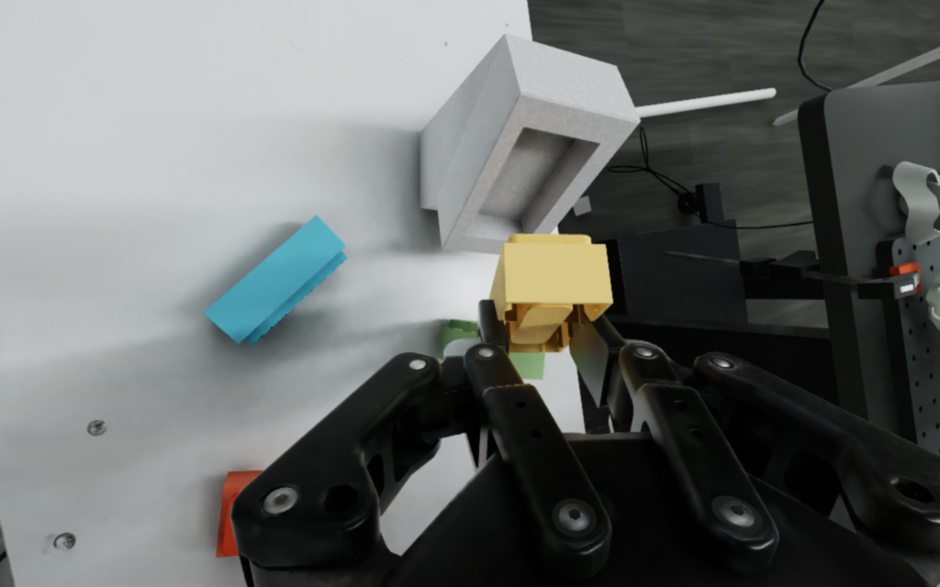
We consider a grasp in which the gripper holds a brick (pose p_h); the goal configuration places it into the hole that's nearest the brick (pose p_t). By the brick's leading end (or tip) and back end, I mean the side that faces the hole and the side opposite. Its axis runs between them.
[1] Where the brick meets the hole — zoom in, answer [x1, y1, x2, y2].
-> [330, 20, 710, 400]
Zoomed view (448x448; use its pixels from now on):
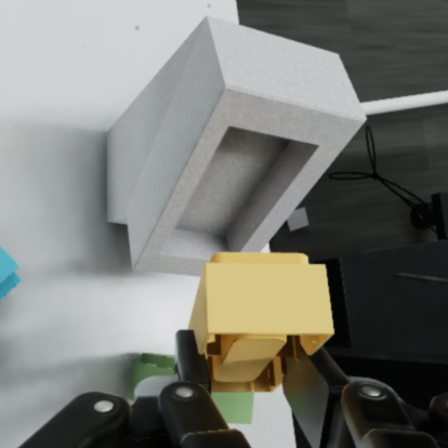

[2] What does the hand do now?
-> Swing the brick's back end 8° right and 7° toward the camera, pivoting on its leading end. Twist it 17° clockwise, as seen from its back end. Shift the brick 3 mm right and 3 mm away from the camera. Then guide it straight in.

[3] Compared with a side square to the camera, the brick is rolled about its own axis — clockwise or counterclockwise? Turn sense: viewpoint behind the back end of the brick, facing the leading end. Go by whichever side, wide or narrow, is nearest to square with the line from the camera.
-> clockwise

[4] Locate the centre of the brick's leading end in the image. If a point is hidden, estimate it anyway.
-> [241, 295]

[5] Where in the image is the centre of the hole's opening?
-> [230, 205]

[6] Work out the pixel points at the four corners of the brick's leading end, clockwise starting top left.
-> [211, 250], [311, 252], [262, 327], [191, 327]

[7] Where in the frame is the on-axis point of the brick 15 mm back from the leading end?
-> [244, 340]

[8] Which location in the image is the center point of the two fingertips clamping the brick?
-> [240, 356]

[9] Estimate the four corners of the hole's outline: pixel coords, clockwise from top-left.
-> [228, 125], [319, 145], [231, 263], [158, 254]

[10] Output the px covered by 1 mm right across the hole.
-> 2.8

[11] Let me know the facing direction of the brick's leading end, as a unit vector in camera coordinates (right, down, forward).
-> [-0.01, -0.94, 0.35]

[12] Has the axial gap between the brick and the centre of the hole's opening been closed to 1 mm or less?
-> no

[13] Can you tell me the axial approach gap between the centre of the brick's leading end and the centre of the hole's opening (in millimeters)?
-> 39

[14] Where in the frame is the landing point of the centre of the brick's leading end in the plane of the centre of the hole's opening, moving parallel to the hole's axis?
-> [220, 203]
